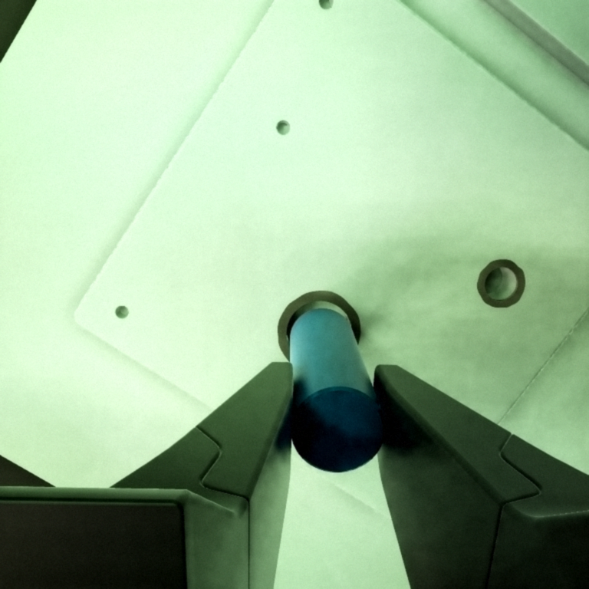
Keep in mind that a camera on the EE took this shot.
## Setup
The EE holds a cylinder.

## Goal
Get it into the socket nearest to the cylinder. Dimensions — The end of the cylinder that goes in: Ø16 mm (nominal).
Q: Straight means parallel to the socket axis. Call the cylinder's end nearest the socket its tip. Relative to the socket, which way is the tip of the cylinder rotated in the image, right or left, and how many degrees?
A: Right, 3 degrees
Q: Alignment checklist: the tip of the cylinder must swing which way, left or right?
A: left
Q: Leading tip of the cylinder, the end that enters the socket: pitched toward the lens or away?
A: Toward the lens
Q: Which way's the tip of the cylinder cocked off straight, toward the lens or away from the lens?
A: Toward
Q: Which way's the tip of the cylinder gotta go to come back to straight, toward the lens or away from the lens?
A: Away
